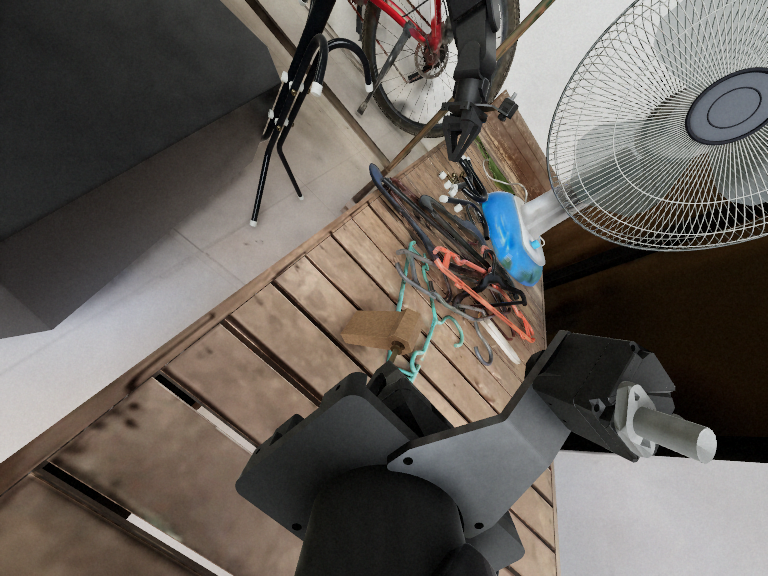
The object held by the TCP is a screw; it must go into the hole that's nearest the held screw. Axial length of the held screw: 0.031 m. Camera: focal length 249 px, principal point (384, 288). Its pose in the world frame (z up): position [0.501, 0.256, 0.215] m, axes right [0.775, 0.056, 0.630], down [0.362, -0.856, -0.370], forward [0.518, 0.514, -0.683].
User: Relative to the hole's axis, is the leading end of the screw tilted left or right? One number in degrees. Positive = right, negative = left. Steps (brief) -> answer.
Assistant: Leading end at (397, 347)
10 mm back along its center line: (393, 356)
If it were straight, that would be at (392, 357)
The difference has a component of 0.0 px right
At about 1.24 px/mm, that's 0.0 / 1.24 = 0.0 mm
Its rear end leans asin(0.0 / 10) = 0° that way
=> 0

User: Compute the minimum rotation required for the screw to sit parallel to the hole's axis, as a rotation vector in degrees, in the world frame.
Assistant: [4, -2, 2]

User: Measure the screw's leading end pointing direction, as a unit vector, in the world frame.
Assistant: [0.49, 0.87, -0.07]

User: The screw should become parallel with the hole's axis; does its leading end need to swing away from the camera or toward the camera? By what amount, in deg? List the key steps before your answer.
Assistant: Leading end at (397, 347)
10 mm back along its center line: (393, 356)
If it were straight, that would be at (392, 357)
The difference has a component of 0.6 px toward the camera
At about 0.66 px/mm, that's 0.6 / 0.66 = 0.9 mm
Its rear end leans asin(0.9 / 10) = 5° that way, so its leading end points away from the camera
=> toward, 5°

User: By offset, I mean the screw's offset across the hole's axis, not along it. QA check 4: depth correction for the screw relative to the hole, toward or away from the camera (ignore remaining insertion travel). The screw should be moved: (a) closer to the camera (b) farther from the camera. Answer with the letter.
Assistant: b

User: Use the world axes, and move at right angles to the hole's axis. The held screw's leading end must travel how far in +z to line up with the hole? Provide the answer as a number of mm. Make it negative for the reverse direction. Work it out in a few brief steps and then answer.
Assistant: Move right ≈ -0.3 mm, along [0.77, -0.39, 0.51]
Move away from the camera ≈ 3.1 mm, along [0.45, -0.23, -0.86]
z: -0.3 × 0.51 + 3.1 × -0.86 = -2.8 mm
=> -2.8

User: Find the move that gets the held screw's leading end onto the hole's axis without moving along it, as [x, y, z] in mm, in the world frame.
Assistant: [1.2, -0.6, -2.8]
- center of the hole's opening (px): (398, 345)
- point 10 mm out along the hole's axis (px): (393, 354)
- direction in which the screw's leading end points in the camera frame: [0.38, -0.54, 0.75]
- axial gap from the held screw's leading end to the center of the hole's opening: 4.6 mm
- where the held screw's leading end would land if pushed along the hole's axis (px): (399, 343)
